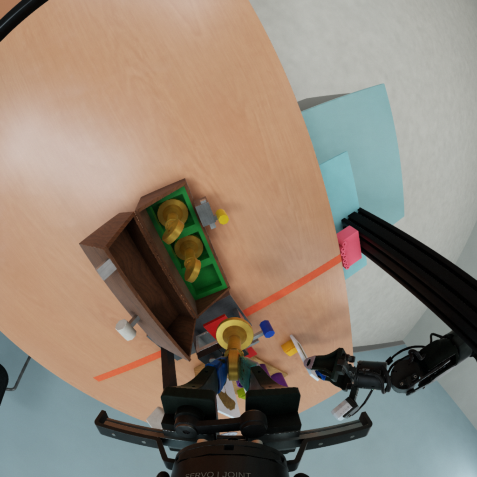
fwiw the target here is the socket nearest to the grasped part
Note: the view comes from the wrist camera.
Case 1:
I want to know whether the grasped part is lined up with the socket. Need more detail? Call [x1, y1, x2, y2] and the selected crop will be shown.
[70, 220, 320, 470]
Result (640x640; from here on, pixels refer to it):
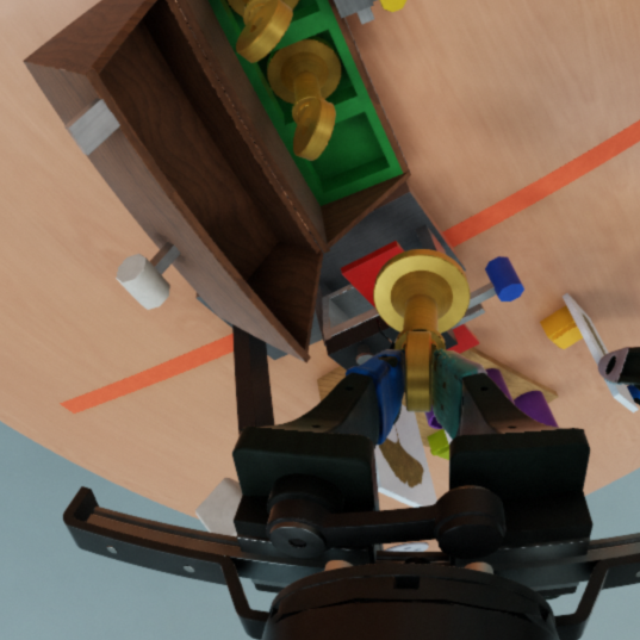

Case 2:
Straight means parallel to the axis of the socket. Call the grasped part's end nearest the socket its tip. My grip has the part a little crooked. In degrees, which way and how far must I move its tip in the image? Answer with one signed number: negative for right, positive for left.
11°
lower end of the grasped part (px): (421, 290)
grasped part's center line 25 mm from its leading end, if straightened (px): (437, 336)
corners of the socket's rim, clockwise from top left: (292, 140), (365, 111), (390, 166), (323, 193)
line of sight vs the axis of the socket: 37 degrees
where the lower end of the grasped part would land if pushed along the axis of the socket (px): (372, 140)
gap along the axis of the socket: 112.8 mm

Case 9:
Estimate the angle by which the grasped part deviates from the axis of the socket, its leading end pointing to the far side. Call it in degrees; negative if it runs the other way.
+24
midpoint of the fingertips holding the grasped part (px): (419, 361)

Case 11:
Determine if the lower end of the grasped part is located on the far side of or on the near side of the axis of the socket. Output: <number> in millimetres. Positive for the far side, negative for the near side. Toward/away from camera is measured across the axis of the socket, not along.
-3.8
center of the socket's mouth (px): (343, 154)
